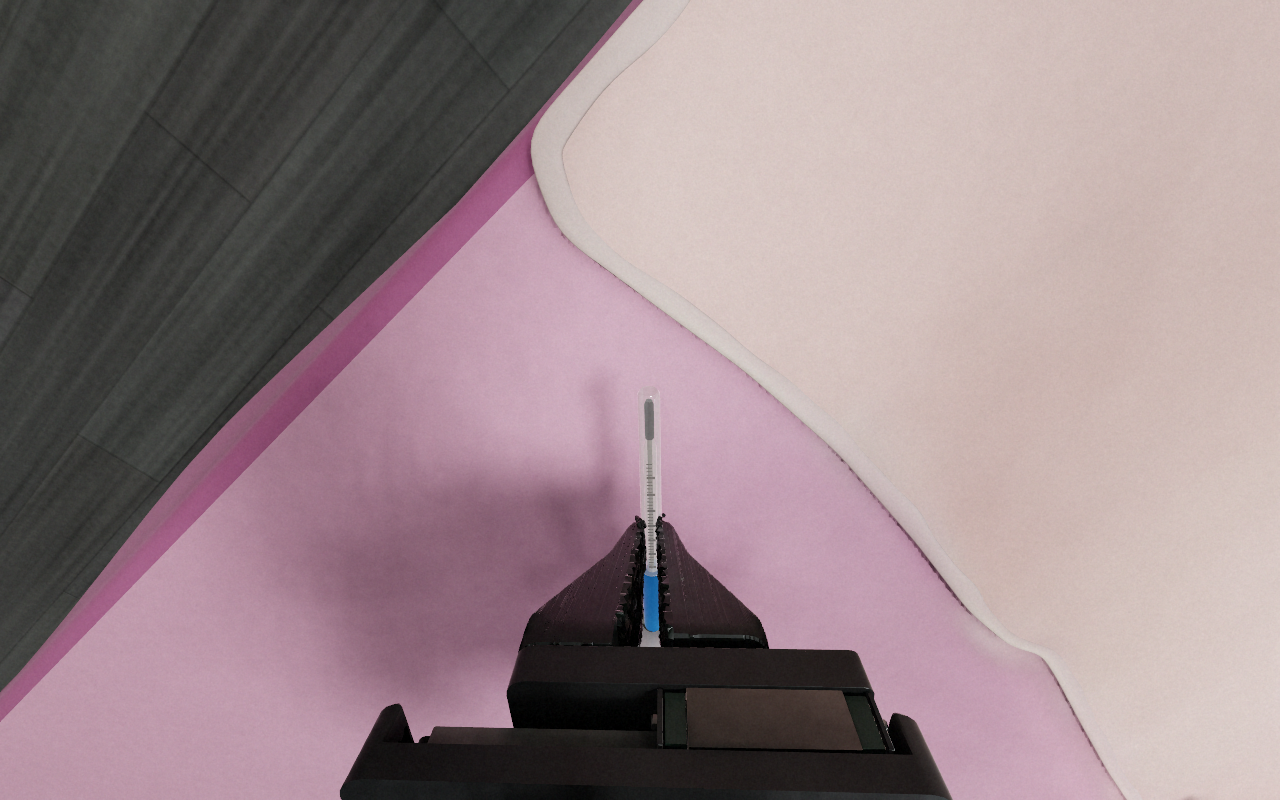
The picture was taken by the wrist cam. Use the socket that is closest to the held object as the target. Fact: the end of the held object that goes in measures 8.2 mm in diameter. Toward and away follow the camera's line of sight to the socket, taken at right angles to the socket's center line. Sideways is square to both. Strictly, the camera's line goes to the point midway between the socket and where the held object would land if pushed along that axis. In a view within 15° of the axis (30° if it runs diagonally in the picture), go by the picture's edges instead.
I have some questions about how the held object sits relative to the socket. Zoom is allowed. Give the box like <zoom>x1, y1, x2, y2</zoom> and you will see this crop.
<zoom>610, 560, 710, 660</zoom>
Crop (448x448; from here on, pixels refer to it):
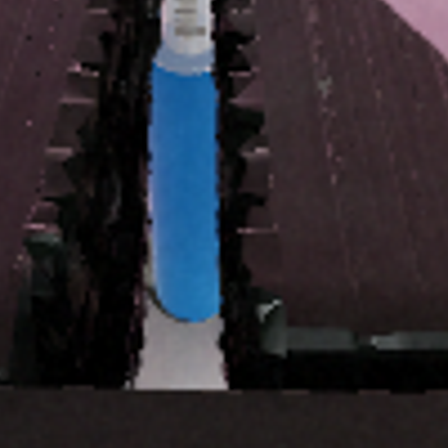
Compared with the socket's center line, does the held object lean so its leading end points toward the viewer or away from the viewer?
toward
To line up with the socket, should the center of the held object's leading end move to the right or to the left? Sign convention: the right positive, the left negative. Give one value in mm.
-1.0
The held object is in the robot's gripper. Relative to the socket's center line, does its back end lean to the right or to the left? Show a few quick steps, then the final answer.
Leading end at [194, 287]
30 mm back along its center line: [190, 107]
If it were straight, that would be at [256, 159]
The difference has a component of 82.5 px to the left
At about 11.24 px/mm, that's 82.5 / 11.24 = 7.3 mm
Its back end leans asin(7.3 / 30) = 14° that way, so its leading end points to the right
Answer: left
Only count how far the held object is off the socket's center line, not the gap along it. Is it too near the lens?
Yes
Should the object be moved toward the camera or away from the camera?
away from the camera
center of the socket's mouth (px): [188, 275]
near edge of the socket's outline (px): [168, 317]
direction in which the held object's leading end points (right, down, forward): [0.03, 0.82, 0.58]
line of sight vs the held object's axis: 30°
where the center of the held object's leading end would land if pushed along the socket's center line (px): [191, 292]
